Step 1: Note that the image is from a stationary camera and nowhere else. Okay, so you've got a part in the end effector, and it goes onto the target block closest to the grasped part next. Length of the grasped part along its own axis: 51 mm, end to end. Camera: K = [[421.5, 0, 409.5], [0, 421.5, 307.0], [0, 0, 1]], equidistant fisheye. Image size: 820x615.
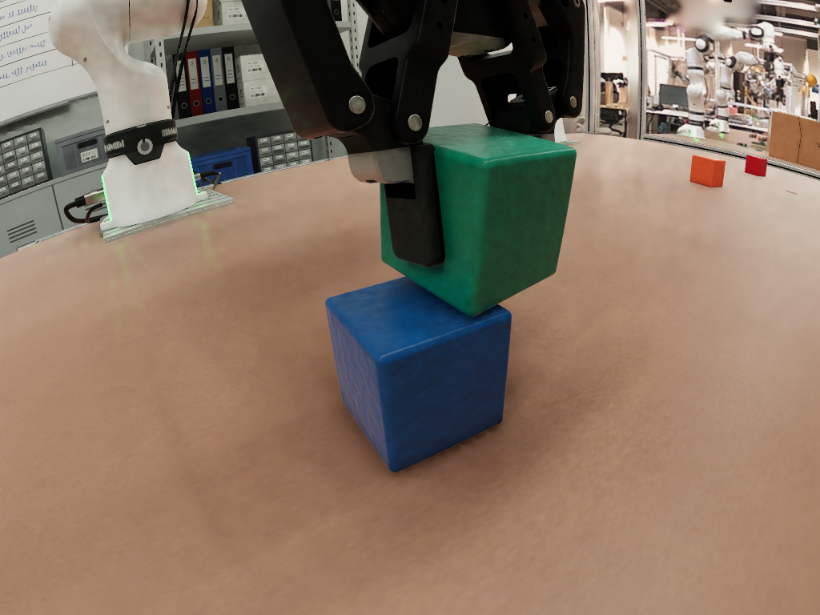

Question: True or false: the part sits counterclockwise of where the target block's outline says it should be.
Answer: True.

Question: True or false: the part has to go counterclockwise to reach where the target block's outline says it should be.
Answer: False.

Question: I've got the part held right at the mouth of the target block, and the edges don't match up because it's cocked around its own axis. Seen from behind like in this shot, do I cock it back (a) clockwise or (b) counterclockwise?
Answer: a

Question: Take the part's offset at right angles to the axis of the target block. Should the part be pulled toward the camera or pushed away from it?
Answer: pulled

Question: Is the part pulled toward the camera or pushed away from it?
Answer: pushed

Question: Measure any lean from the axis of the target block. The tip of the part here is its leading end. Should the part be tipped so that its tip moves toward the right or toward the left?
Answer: Its tip should move toward the right.

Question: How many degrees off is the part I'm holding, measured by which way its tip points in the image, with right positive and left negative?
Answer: -4°

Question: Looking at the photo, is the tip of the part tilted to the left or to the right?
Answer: To the left.

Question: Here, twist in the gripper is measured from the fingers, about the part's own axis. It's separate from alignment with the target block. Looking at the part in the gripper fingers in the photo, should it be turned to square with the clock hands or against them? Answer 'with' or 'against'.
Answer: with

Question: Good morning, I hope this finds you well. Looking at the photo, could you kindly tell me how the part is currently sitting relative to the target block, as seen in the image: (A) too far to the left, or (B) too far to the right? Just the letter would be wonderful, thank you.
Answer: B

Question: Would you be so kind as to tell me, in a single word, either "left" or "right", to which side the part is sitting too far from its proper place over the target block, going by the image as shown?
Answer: right

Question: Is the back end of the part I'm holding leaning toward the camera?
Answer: Yes.

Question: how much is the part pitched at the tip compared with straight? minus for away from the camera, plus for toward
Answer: -6°

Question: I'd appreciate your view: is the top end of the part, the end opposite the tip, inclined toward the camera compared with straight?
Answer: Yes
